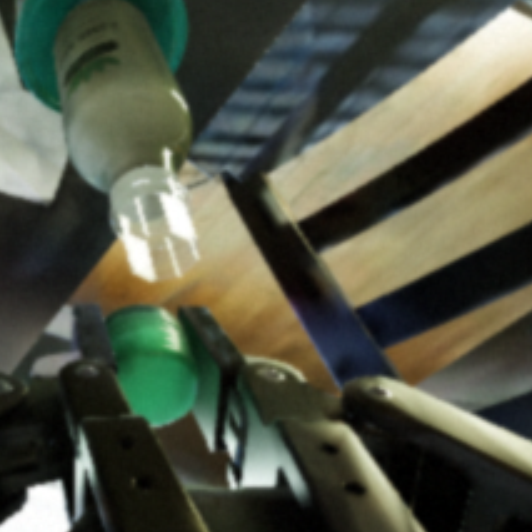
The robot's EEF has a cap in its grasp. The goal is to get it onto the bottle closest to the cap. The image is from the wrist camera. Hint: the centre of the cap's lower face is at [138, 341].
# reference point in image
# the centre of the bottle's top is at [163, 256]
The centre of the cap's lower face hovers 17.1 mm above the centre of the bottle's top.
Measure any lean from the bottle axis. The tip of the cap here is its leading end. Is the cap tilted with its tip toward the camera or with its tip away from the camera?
It's tilted 14° with its tip away from the camera.

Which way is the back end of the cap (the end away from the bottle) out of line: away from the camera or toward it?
Toward it

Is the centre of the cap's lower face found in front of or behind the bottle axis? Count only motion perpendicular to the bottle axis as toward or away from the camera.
behind
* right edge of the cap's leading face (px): [182, 331]
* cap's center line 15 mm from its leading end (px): [147, 376]
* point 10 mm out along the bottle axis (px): [170, 280]
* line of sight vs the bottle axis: 44 degrees
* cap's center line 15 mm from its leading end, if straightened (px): [147, 385]
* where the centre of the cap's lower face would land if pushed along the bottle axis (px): [128, 297]
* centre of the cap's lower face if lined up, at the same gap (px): [176, 299]
